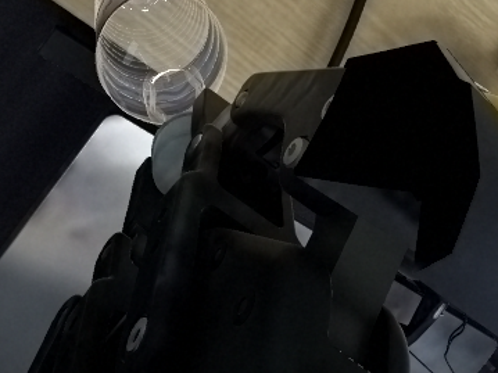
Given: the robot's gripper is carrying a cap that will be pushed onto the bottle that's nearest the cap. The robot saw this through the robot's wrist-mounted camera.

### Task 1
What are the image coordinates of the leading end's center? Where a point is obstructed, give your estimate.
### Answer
(194, 151)
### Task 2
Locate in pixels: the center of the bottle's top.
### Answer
(177, 103)
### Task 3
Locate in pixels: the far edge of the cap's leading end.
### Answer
(205, 189)
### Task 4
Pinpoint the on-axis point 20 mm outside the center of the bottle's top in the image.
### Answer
(186, 129)
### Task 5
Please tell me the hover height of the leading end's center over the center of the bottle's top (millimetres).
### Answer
33.2 mm
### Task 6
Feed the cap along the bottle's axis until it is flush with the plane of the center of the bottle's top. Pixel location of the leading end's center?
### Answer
(179, 103)
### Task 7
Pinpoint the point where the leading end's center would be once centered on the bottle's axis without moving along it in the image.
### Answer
(192, 150)
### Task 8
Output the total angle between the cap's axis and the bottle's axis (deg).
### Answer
12°
